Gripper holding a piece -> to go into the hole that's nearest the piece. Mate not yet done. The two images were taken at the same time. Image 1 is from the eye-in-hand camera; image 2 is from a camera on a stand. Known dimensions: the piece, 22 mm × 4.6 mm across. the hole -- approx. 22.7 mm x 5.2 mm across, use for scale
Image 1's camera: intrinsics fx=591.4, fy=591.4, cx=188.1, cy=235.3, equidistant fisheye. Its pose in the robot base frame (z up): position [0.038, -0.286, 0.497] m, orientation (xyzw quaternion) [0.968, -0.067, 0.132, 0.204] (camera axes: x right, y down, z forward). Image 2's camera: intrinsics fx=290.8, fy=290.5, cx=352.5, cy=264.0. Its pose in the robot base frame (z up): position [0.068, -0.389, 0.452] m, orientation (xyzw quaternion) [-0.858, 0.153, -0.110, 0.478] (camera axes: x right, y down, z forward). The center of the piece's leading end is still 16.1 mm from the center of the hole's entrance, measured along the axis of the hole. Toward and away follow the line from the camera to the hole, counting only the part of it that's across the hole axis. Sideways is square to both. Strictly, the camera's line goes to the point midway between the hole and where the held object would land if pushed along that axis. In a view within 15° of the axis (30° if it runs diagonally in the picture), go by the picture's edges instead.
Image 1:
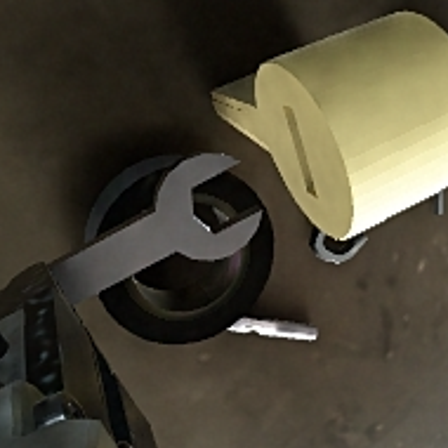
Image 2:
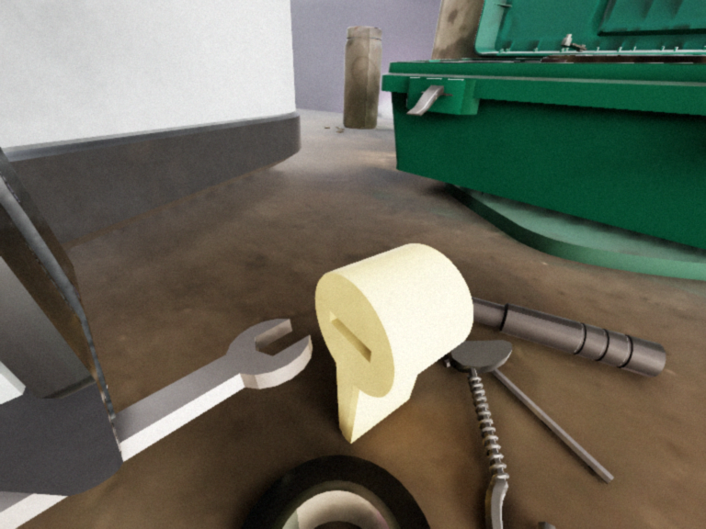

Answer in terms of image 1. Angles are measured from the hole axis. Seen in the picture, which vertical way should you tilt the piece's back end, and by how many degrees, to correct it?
Up, 3°
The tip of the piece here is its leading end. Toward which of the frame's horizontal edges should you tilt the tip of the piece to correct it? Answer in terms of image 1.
Toward the bottom edge
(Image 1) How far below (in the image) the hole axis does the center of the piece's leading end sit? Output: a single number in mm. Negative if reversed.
+2
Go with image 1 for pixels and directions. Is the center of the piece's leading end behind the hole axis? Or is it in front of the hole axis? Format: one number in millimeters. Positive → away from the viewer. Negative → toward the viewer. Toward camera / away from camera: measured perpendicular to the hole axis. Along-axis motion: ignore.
-8
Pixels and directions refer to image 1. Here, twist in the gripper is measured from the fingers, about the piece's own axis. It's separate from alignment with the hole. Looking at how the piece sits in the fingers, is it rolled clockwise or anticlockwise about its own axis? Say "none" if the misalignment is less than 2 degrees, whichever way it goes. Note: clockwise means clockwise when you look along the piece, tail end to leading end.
anticlockwise
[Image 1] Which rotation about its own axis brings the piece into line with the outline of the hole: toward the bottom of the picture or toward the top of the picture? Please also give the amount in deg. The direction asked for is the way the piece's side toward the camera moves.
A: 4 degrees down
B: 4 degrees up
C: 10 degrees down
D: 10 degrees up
C
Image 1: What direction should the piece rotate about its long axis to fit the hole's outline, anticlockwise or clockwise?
clockwise
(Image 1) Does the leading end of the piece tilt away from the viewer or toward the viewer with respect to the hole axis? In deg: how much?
toward, 4 degrees
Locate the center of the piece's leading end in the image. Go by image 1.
[248, 183]
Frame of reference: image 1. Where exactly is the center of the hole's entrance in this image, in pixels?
[300, 152]
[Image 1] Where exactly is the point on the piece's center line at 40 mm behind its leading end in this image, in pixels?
[76, 276]
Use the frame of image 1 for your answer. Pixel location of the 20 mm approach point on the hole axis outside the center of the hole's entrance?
[221, 188]
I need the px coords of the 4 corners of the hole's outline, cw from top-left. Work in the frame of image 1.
[282, 104], [292, 108], [317, 199], [307, 192]
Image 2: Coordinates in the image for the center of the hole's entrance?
[348, 335]
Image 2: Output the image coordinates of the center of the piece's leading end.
[300, 332]
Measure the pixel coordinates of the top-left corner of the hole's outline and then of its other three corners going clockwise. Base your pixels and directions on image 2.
[329, 310], [371, 351], [370, 363], [329, 321]
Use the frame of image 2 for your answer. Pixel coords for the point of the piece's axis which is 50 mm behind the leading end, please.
[81, 458]
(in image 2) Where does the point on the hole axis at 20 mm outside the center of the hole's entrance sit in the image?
[293, 363]
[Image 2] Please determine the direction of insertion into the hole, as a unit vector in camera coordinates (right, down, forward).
[0.80, -0.28, 0.53]
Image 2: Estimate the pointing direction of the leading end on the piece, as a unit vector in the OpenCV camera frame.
[0.75, -0.36, 0.56]
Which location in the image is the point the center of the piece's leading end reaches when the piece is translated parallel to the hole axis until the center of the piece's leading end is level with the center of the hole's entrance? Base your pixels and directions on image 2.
[345, 312]
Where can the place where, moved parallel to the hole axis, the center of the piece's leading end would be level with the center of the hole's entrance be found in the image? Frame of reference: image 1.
[315, 153]
